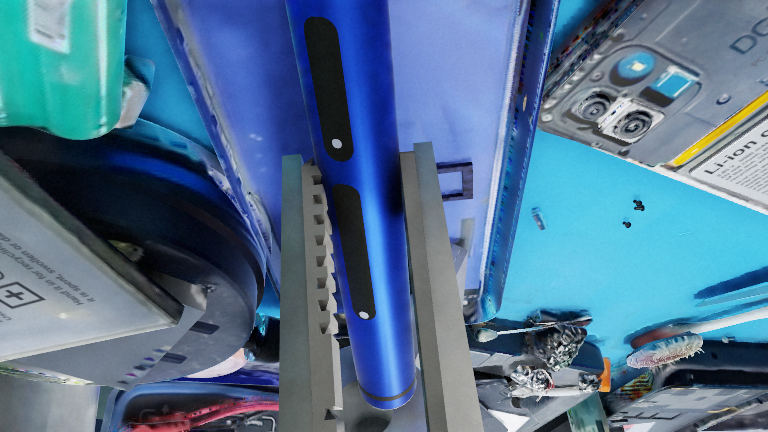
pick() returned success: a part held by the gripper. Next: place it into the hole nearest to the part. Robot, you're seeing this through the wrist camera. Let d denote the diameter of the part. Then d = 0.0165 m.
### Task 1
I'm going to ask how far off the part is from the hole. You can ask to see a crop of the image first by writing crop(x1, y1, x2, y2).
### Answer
crop(310, 212, 530, 432)
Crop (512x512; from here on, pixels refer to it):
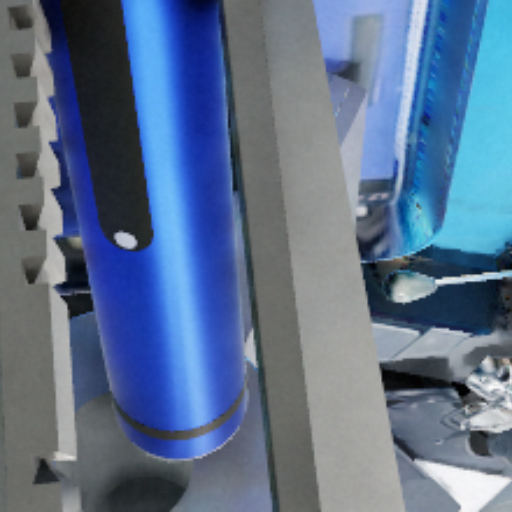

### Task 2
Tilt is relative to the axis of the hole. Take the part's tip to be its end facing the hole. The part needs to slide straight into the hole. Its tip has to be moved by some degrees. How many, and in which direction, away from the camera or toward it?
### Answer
13 degrees, away from the camera.

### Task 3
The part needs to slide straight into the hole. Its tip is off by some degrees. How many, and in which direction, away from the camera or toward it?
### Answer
13 degrees, toward the camera.

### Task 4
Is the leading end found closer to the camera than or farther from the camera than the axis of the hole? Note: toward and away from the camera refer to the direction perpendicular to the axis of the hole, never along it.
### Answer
Farther

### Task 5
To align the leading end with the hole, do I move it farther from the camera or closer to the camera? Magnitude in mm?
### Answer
Closer, 3.0 mm

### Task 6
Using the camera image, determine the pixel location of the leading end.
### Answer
[181, 406]

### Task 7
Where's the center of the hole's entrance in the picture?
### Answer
[124, 457]

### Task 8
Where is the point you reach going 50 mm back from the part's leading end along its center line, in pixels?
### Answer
[144, 123]

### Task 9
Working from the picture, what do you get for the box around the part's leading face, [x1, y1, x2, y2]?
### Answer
[116, 351, 247, 466]

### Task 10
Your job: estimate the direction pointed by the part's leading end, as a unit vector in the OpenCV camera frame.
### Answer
[0.08, 0.75, 0.66]

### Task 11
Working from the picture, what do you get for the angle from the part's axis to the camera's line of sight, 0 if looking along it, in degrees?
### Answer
33°

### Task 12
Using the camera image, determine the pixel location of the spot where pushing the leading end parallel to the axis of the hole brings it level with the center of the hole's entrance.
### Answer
[183, 418]
